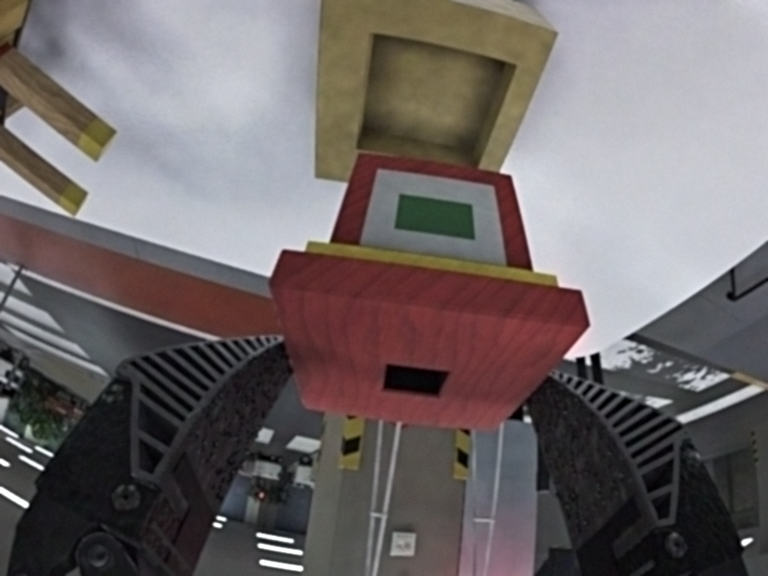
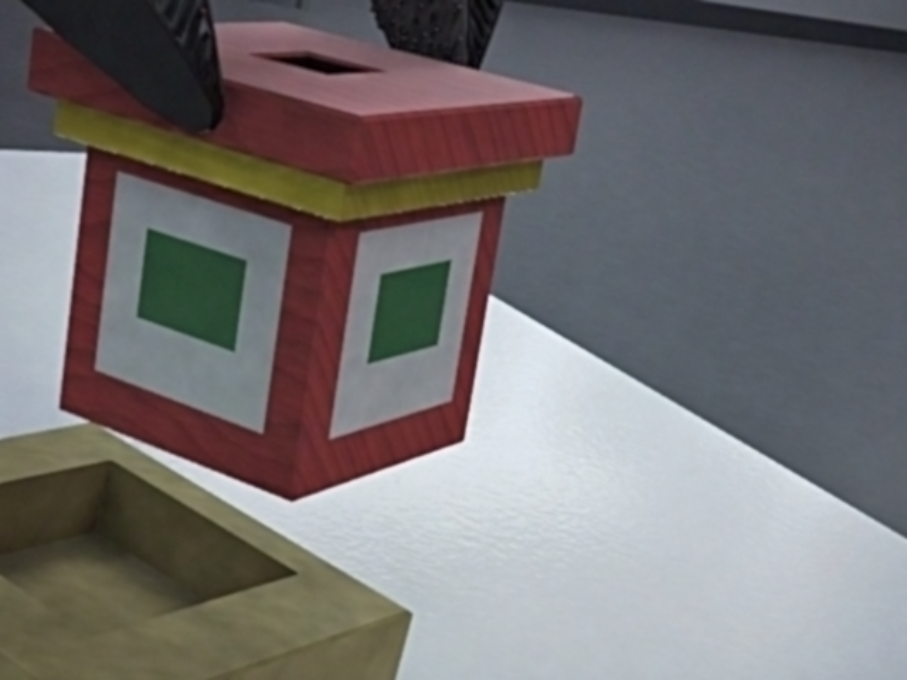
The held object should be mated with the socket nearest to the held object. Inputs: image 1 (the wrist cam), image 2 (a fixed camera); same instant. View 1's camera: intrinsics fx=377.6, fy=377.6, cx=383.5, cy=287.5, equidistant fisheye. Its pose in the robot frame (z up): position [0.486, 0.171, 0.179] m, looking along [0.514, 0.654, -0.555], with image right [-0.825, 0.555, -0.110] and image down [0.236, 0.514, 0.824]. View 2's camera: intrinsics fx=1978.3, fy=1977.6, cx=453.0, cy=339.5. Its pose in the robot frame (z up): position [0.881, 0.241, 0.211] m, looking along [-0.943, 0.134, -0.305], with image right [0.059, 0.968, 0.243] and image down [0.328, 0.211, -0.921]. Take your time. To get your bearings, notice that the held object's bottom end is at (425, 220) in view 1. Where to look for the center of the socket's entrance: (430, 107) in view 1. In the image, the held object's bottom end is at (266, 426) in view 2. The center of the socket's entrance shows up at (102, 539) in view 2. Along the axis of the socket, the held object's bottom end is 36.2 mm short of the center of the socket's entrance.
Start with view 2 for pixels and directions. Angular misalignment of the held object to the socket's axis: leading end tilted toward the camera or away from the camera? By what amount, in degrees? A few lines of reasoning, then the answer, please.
If it were straight, the held object would be seen about 68° from end-on
It's seen about 71° from end-on
Its tail end leans 71 - 68 = 3° away from the camera, so its leading end points toward the camera
Final answer: Toward, 3°

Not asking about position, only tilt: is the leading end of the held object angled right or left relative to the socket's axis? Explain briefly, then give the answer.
Leading end at (266, 426)
50 mm back along its center line: (303, 162)
If it were straight, that would be at (326, 170)
The difference has a component of 24.3 px left
At about 5.66 px/mm, that's 24.3 / 5.66 = 4.3 mm
Its tail end leans asin(4.3 / 50) = 5° that way, so its leading end points right
Final answer: Right

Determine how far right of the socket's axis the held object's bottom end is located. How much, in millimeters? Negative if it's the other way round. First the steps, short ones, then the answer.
Leading end at (266, 426), socket at (102, 539)
Gap along the axis ≈ 36.2 mm
Pushed straight in, it lands at (225, 599)
Its miss has a component of 133.5 px right
Scale that way ≈ 5.22 px/mm
Offset = 133.5 / 5.22 = 25.6 mm
Final answer: 25.6

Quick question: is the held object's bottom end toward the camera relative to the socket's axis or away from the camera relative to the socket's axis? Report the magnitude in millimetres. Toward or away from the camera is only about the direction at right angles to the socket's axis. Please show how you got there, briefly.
View 2: leading end at (266, 426), socket at (102, 539)
View 1: leading end at (425, 220), socket at (430, 107)
Let g be the gap along the axis, d the offset away from view 2's camera, and s the offset to the right in view 2
s ≈ 25.5 mm
In view 2 it looks 25.9 mm out along the axis: 0.9 g + 0.43 d - 0.02 s = 25.9
In view 1 it looks 0.2 mm across the axis (right is positive): 0.86 d + 0.51 s = 0.2
Solving: g = 36.5 mm, d = -14.9 mm
Final answer: Toward, 14.9 mm

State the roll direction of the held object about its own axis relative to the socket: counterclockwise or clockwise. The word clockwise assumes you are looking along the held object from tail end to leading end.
Counterclockwise

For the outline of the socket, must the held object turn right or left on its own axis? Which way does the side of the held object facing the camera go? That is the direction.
Left
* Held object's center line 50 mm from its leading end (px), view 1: (418, 328)
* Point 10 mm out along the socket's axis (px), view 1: (429, 119)
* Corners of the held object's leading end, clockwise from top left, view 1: (358, 151), (512, 174), (476, 275), (355, 258)
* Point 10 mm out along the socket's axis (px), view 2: (111, 493)
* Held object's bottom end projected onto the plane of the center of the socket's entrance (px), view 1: (428, 164)
